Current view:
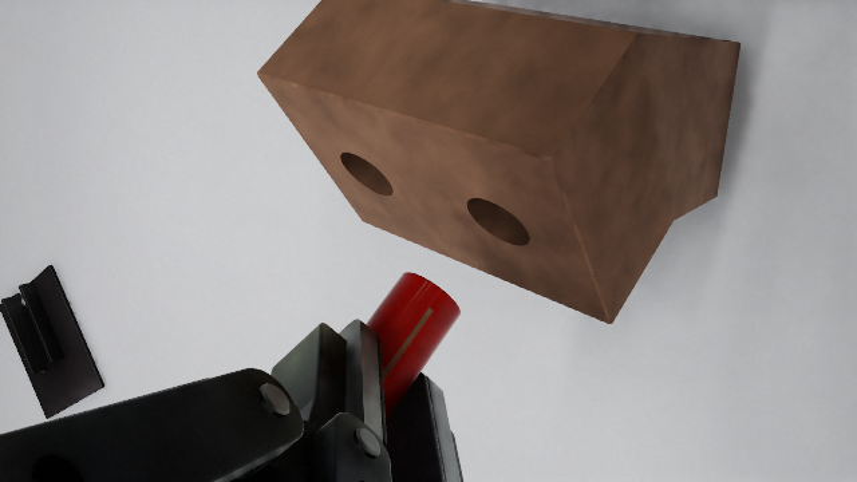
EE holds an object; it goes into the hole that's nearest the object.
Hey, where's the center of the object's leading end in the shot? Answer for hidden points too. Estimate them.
(432, 293)
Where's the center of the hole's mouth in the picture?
(498, 222)
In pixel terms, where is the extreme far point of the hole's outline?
(490, 233)
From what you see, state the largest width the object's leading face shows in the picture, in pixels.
71 px
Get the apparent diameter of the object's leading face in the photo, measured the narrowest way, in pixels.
19 px
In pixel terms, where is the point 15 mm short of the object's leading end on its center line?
(392, 349)
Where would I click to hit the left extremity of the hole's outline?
(467, 201)
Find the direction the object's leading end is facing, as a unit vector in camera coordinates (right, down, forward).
[0.56, -0.76, 0.32]
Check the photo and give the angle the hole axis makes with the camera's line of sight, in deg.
68°
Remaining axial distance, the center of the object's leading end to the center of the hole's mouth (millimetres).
21.8 mm
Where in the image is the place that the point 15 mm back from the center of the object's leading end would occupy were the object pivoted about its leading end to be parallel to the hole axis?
(392, 349)
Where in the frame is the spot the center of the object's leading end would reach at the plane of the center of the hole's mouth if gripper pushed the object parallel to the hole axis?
(485, 217)
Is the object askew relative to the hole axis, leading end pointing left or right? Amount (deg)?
Right, 1°
